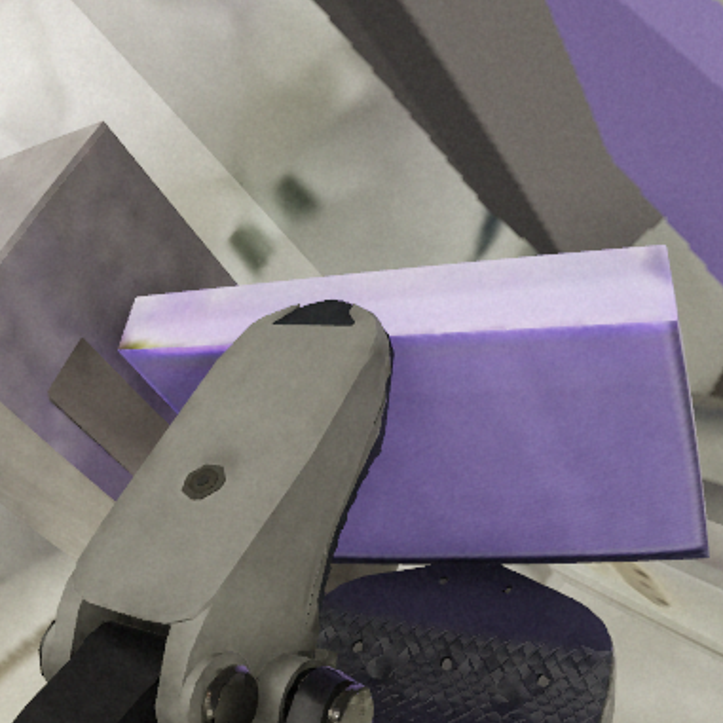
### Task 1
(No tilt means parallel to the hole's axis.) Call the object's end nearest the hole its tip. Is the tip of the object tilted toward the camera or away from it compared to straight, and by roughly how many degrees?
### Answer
Toward the camera, 12°
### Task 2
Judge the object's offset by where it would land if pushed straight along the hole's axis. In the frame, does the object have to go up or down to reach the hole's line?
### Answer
It has to go down in the frame.
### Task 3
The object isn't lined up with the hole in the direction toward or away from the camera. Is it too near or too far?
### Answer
Too far
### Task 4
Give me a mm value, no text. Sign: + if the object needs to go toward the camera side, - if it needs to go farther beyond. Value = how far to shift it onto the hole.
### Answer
1.6
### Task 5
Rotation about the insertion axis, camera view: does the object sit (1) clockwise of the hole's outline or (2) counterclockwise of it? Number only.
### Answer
2
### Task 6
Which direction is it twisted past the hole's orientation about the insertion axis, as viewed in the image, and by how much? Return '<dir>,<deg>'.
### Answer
counterclockwise,3
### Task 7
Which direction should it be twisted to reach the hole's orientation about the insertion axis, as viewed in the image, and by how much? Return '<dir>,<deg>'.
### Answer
clockwise,3
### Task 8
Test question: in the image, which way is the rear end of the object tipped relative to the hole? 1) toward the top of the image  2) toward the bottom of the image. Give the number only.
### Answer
1
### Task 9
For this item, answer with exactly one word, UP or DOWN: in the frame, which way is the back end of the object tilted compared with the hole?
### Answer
UP
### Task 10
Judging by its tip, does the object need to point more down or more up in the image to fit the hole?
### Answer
up
